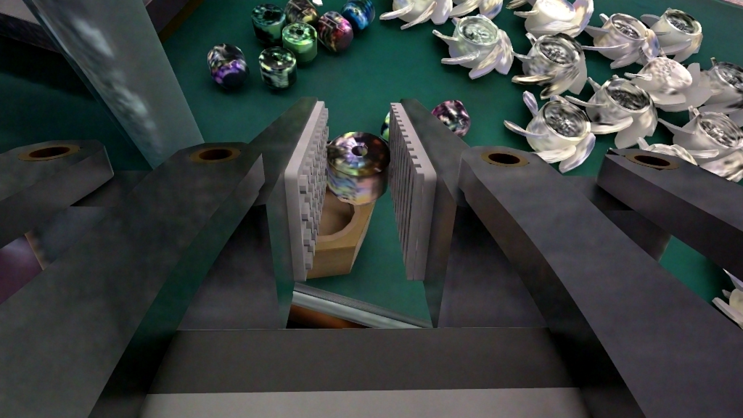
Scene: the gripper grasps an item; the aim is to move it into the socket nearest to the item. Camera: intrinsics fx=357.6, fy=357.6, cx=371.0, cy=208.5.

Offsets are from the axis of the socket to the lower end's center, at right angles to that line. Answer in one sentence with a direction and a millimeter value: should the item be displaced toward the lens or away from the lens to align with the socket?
It should be displaced 5 mm away from the lens.

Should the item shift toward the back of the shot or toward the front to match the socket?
Toward the back

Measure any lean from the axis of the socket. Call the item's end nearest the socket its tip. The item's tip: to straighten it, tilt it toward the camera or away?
Away, by 12°.

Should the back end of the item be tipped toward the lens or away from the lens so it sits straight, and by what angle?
Toward the lens, 12°

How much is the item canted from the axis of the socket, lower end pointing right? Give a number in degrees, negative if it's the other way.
4

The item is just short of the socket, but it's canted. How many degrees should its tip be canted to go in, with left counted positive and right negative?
+4°

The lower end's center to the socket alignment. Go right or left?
left

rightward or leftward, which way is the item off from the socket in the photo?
rightward

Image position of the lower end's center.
[357, 190]

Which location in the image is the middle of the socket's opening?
[321, 204]

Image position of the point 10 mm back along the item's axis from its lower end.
[358, 167]

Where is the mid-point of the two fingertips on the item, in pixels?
[358, 140]

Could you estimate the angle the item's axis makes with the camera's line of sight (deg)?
43°

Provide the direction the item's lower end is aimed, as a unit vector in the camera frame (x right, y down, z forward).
[-0.06, 0.65, 0.76]

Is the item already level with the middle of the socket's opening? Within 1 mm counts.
no

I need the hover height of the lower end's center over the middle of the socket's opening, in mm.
20 mm

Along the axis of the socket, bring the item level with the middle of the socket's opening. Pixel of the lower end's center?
[352, 219]

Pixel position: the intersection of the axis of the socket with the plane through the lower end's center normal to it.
[321, 174]

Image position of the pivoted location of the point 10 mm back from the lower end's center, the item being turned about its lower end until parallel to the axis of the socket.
[360, 173]
